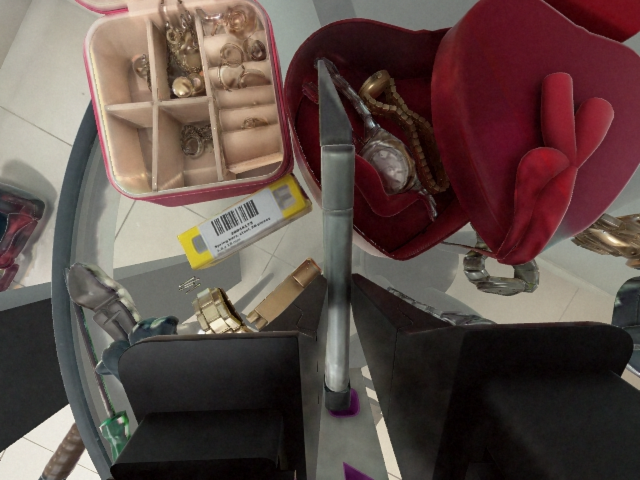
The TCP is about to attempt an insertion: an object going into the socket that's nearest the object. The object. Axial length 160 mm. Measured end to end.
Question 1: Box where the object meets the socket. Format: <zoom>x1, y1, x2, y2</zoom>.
<zoom>280, 320, 400, 440</zoom>
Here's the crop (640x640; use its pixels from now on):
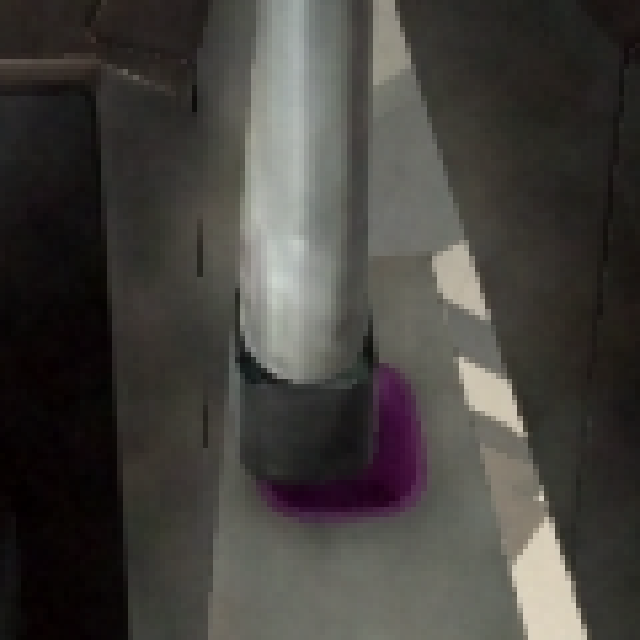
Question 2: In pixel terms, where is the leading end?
[303, 424]
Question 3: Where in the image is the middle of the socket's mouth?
[337, 435]
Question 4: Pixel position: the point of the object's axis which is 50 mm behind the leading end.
[304, 40]
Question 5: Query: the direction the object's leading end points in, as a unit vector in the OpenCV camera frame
[0.02, 0.94, 0.33]
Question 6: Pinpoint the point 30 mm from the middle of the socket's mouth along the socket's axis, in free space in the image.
[334, 222]
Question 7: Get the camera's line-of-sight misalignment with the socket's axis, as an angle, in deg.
35 degrees
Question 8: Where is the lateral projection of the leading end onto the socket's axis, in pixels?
[336, 423]
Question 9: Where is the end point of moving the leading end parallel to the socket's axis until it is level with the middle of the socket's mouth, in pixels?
[303, 436]
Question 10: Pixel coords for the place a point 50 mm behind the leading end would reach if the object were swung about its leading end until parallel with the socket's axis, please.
[292, 44]
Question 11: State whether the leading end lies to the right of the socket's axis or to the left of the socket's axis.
left
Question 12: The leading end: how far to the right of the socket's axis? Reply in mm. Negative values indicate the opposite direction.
-3.6
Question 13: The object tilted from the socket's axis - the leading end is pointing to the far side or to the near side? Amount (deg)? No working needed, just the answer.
near side, 1 degree
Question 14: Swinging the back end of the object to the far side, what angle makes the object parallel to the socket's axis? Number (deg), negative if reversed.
-1
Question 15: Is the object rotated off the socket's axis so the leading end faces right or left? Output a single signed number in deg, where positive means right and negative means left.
-1
